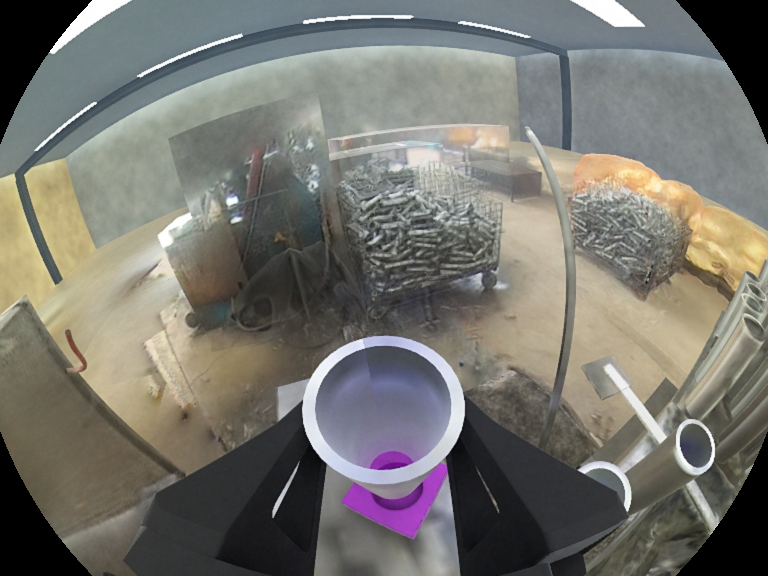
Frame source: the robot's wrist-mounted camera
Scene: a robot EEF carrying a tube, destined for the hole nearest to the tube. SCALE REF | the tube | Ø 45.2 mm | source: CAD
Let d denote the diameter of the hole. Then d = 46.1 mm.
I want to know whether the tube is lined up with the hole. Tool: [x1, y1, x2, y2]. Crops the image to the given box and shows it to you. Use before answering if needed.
[170, 266, 480, 576]
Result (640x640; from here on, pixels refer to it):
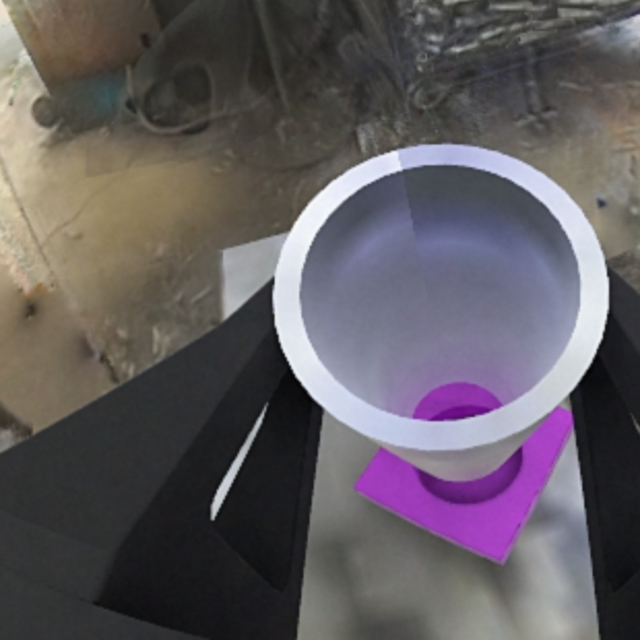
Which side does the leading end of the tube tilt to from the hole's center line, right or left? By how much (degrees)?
1° left
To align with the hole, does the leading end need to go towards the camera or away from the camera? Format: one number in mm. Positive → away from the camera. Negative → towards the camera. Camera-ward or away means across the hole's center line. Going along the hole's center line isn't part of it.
-5.5
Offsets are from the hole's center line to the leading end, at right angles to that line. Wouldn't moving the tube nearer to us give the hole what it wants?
Yes
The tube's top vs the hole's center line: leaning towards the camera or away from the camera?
Towards
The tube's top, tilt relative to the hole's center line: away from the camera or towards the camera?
Towards
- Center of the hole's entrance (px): (466, 453)
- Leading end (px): (459, 427)
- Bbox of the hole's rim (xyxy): [411, 405, 522, 504]
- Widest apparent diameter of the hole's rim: 112 px
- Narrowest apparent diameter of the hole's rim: 98 px
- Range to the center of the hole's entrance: 26.1 cm
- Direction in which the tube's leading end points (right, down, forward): [0.04, 0.70, 0.72]
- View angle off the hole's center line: 17°
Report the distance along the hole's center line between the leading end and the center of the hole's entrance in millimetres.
Hard to tell at this size: roughly 3 to 30 mm. A closer look would settle it.
